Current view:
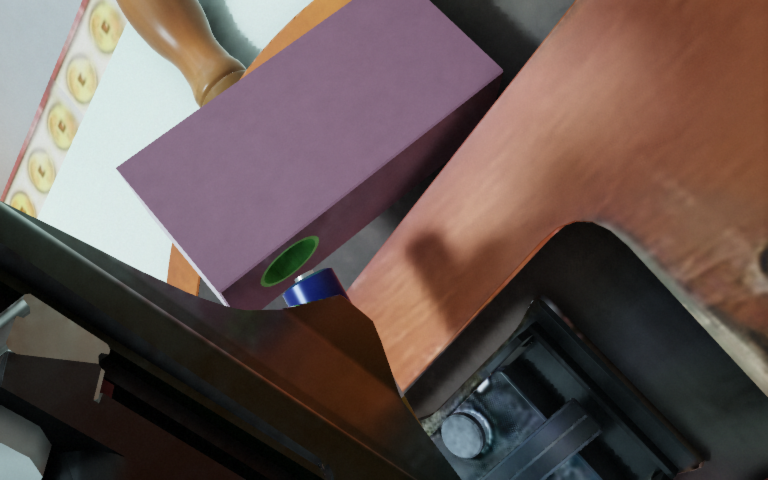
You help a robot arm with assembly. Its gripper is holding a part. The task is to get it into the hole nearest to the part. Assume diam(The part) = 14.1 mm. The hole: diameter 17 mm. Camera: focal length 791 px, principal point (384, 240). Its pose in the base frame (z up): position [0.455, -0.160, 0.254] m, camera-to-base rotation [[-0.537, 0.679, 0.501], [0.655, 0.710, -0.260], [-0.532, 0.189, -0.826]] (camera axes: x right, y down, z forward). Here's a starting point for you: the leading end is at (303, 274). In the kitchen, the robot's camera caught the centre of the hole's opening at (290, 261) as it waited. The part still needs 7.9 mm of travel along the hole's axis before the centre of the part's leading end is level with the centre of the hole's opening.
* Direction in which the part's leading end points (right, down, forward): [-0.50, -0.86, 0.09]
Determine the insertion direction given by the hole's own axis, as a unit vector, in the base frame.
[0.00, -1.00, 0.00]
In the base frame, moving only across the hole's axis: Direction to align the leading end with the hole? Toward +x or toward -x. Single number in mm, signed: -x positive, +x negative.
-6
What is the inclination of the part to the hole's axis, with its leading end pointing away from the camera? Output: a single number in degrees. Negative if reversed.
-11
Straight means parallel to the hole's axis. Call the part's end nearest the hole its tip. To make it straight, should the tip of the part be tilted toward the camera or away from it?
The tip should be tilted 11° away from the camera.
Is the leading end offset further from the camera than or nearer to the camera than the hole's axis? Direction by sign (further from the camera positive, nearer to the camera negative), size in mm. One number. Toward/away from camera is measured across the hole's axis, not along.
-9
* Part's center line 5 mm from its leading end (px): (313, 292)
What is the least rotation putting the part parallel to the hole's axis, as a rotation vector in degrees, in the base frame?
[1, 0, 16]
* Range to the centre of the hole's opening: 21.0 cm
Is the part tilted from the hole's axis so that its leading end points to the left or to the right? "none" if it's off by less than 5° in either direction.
Right
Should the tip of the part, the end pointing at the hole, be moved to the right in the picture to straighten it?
No
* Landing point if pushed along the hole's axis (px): (283, 252)
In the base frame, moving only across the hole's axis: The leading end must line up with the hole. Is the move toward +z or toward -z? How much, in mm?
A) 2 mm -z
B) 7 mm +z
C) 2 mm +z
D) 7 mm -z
D
